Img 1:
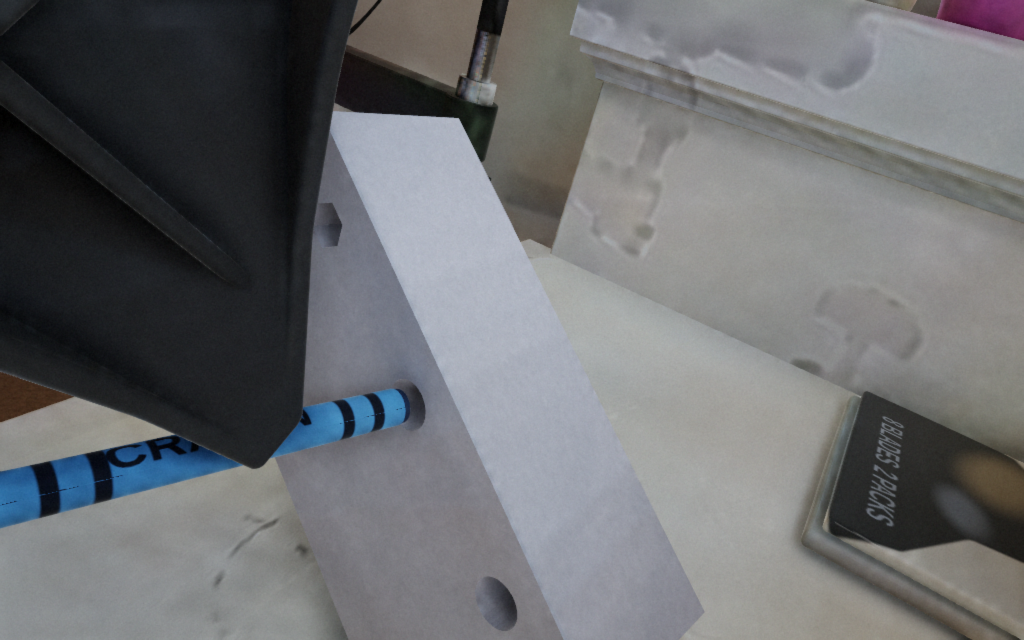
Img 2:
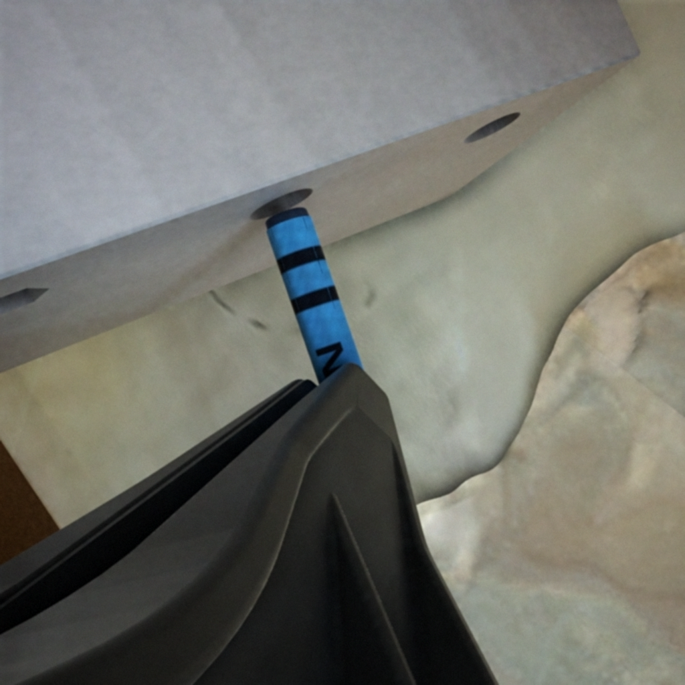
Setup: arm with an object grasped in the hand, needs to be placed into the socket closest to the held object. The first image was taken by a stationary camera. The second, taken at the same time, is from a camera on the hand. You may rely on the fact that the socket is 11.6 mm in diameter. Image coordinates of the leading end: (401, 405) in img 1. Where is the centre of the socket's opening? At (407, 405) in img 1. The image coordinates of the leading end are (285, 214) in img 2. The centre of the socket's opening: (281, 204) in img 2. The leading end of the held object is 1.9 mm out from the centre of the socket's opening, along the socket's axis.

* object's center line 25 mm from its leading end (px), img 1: (293, 430)
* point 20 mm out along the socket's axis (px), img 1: (328, 431)
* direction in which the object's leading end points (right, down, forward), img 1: [0.70, -0.11, 0.70]
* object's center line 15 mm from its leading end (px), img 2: (314, 299)
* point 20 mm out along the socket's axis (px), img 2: (330, 313)
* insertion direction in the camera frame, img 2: [-0.41, -0.91, 0.00]
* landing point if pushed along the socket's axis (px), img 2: (280, 204)
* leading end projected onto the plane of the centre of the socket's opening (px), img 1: (407, 403)
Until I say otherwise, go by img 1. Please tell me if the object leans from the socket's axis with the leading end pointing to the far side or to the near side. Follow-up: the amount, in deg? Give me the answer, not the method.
near side, 2°
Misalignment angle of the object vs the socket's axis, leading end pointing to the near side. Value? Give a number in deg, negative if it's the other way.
2
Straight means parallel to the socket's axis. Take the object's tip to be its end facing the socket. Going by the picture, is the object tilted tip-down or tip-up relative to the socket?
tip-down
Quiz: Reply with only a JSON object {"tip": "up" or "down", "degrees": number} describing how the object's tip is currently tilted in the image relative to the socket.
{"tip": "down", "degrees": 5}
